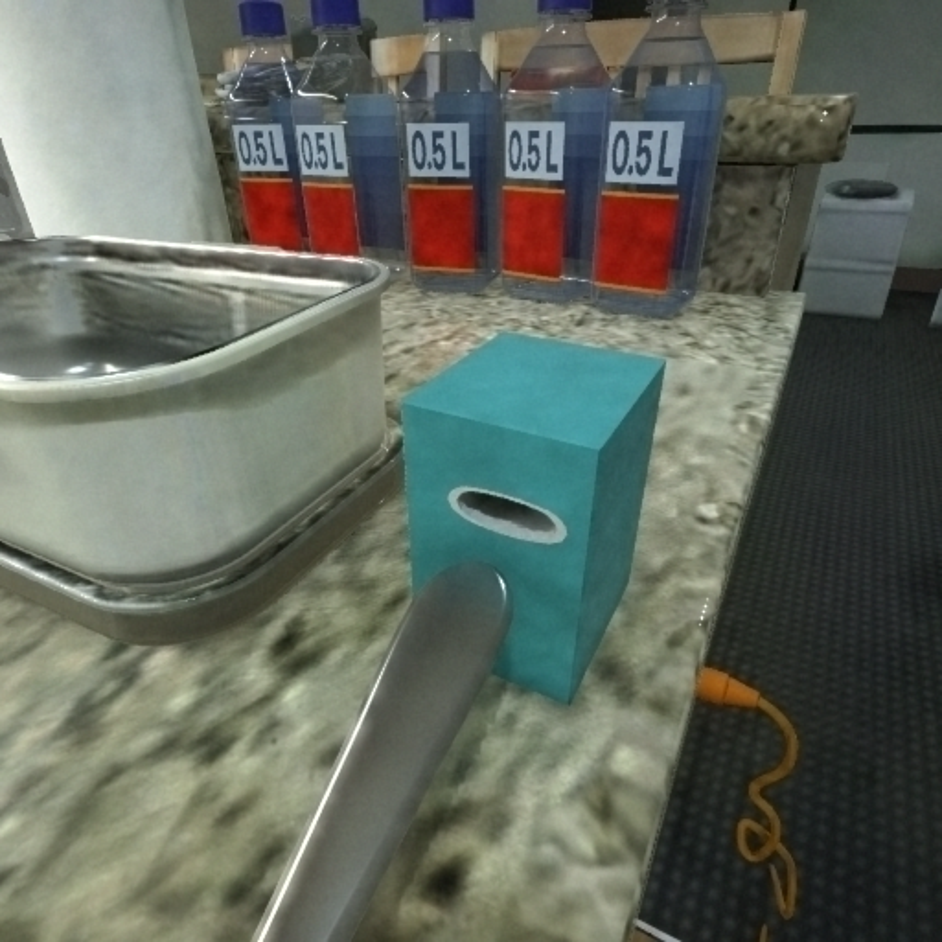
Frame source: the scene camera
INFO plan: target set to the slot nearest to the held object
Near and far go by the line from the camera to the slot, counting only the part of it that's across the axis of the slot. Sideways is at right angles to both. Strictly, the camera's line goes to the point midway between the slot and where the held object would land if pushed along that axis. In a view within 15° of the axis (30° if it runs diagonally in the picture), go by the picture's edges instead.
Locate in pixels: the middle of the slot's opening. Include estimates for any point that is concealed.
x=505, y=515
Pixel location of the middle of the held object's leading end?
x=485, y=564
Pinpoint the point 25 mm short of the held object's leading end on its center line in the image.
x=432, y=670
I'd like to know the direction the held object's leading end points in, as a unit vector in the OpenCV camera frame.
[0.37, -0.62, 0.69]
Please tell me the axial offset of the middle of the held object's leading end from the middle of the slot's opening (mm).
6
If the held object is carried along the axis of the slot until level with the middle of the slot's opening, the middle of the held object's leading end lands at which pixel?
x=497, y=548
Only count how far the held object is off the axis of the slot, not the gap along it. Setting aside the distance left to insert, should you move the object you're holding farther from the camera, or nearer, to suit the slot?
Nearer
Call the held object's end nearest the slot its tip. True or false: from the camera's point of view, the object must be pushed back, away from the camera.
False
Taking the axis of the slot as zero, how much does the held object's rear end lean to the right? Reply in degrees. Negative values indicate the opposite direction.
+10
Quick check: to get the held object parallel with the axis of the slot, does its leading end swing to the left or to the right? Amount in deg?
10° right
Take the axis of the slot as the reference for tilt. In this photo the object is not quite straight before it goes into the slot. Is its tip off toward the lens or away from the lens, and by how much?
Toward the lens, 6°
